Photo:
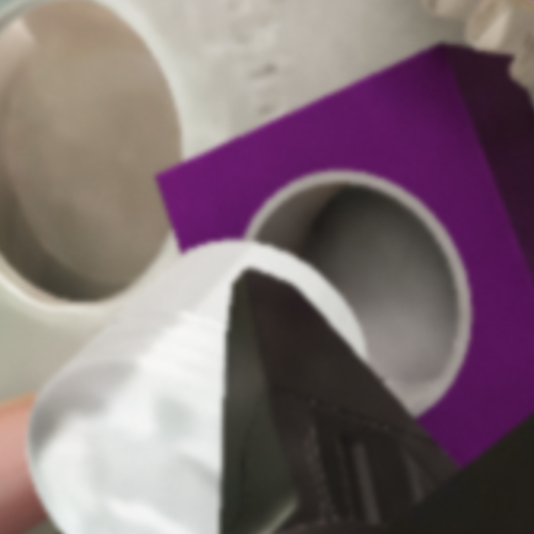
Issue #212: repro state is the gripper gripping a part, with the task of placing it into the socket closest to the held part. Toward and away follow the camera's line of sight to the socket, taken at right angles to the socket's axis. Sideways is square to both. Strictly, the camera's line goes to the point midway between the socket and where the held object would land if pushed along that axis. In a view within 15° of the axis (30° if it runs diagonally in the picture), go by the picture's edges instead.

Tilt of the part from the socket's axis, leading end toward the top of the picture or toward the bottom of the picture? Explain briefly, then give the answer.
Leading end at [253, 347]
30 mm back along its center line: [186, 442]
If it were straight, that would be at [156, 390]
The difference has a component of 60.2 px toward the bottom of the picture
At about 6.41 px/mm, that's 60.2 / 6.41 = 9.4 mm
Its rear end leans asin(9.4 / 30) = 18° that way, so its leading end points toward the top of the picture
So: up
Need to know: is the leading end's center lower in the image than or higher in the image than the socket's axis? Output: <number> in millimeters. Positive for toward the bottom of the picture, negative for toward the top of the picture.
+1.3
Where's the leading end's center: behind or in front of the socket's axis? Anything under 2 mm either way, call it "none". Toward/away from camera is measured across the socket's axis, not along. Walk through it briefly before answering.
Leading end at [253, 347], socket at [344, 300]
Gap along the axis ≈ 13.6 mm
Pushed straight in, it lands at [289, 331]
Its miss has a component of 62.8 px away from the viewer
Scale that way ≈ 4.36 px/mm
Offset = 62.8 / 4.36 = 14.4 mm
So: behind
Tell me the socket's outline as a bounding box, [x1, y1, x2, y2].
[243, 182, 458, 418]
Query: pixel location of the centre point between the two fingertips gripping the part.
[188, 373]
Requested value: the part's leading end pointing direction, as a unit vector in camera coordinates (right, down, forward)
[0.36, -0.33, 0.88]
